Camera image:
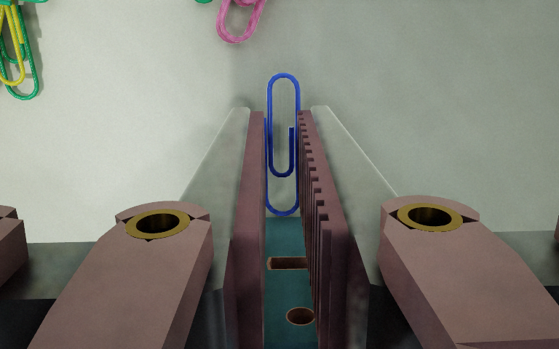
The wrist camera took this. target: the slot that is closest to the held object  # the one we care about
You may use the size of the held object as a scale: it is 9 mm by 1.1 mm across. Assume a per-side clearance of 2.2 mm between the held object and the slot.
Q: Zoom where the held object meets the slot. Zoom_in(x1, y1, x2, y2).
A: zoom_in(140, 10, 420, 290)
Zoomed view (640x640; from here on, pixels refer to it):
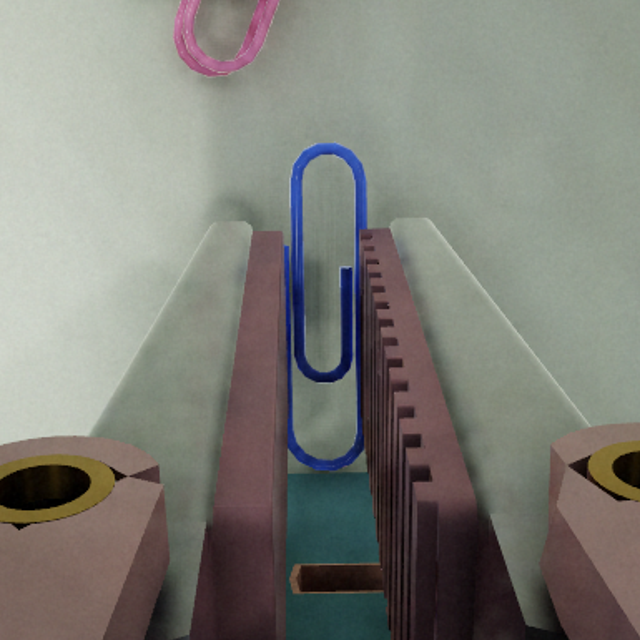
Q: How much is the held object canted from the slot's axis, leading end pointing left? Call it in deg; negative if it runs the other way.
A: 0
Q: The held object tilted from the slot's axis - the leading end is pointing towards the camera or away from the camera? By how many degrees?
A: 3° towards
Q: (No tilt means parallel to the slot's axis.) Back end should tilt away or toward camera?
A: toward
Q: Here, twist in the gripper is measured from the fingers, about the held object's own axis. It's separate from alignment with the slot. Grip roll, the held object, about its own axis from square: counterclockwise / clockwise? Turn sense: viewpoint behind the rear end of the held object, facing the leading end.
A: Clockwise
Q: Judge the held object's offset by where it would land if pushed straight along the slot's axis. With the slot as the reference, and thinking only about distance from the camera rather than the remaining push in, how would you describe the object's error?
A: Further from the camera than the target
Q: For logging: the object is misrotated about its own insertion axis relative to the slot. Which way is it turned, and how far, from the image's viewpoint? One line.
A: clockwise 9 degrees
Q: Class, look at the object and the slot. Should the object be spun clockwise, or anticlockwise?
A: anticlockwise
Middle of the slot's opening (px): [359, 577]
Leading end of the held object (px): [325, 470]
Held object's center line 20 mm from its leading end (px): [322, 282]
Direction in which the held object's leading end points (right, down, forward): [0.02, 0.96, 0.28]
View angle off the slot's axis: 60°
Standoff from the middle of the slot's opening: 11.3 mm
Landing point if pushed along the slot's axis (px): [327, 565]
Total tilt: 3°
